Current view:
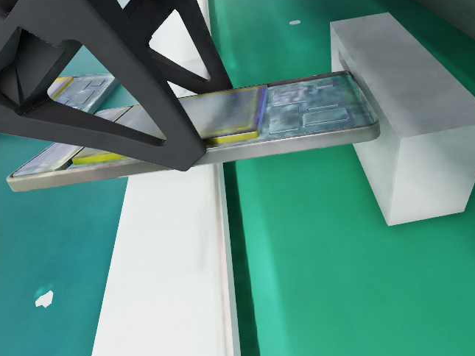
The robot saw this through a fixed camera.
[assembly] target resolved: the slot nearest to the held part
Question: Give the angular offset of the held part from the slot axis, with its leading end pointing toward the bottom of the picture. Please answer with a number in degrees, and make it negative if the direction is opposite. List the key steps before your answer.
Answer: Leading end at [363, 97]
50 mm back along its center line: [267, 112]
If it were straight, that would be at [267, 114]
The difference has a component of 2.1 px toward the top of the picture
At about 1.93 px/mm, that's 2.1 / 1.93 = 1.1 mm
Its rear end leans asin(1.1 / 50) = 1° that way, so its leading end points toward the bottom of the picture
=> 1

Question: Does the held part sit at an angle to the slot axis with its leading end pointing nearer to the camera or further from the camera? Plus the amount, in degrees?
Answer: nearer, 6°

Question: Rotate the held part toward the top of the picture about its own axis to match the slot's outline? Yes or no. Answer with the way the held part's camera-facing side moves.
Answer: no

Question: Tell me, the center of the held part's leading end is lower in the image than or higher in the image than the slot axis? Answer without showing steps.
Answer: lower

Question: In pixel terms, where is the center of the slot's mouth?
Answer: [355, 85]

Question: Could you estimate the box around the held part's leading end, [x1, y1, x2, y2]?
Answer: [350, 69, 382, 138]

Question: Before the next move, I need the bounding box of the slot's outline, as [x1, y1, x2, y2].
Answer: [338, 48, 379, 134]

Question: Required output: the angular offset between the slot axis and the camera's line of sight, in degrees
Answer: 76°

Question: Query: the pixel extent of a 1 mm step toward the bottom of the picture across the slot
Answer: 1.6

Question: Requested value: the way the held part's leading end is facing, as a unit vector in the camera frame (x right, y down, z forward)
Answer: [0.99, -0.15, -0.08]

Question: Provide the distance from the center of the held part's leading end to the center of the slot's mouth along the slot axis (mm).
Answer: 5.4 mm

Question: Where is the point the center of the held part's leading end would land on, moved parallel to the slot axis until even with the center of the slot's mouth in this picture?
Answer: [373, 95]

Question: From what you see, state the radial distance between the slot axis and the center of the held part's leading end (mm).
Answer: 32.7 mm
